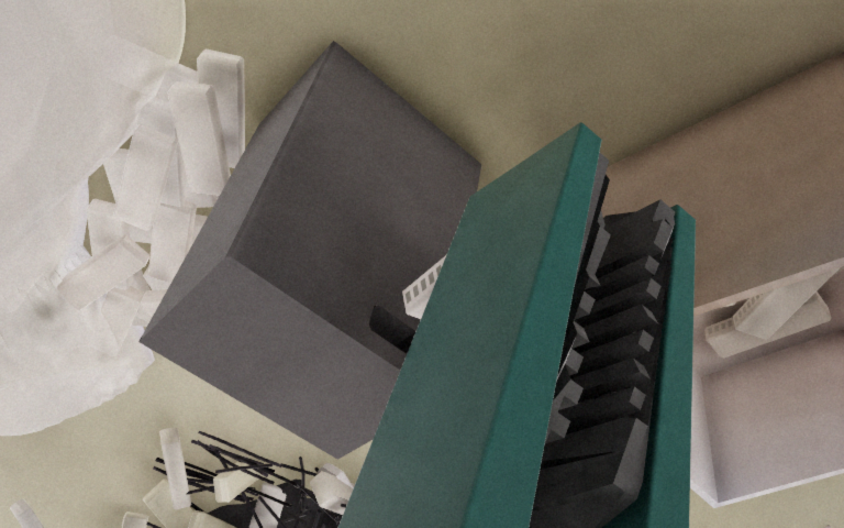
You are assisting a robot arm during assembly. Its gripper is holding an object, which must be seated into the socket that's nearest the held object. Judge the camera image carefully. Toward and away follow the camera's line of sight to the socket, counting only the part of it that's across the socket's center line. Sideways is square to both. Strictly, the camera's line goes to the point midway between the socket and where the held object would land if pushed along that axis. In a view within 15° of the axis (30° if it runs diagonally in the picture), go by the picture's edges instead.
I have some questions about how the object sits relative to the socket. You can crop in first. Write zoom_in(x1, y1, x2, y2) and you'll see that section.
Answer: zoom_in(290, 280, 460, 450)
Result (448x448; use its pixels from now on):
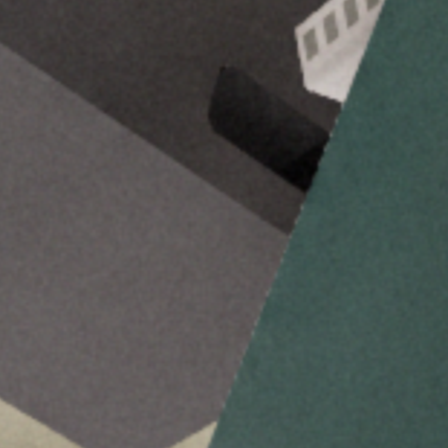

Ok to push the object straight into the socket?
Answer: Not yet. Swing the object's tail end 3° down in the image and 5° closer to the camera, pivoting on its leading end. Roll it 19° clockwise, as seen from its tail end. Move the object 5.0 mm farther from the camera. Then push it straight in.
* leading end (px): [350, 81]
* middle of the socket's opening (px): [273, 132]
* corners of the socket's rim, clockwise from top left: [222, 57], [339, 140], [325, 207], [204, 124]
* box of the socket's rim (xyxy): [204, 57, 339, 207]
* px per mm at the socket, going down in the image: 13.7
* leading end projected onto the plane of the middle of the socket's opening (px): [236, 160]
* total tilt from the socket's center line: 6°
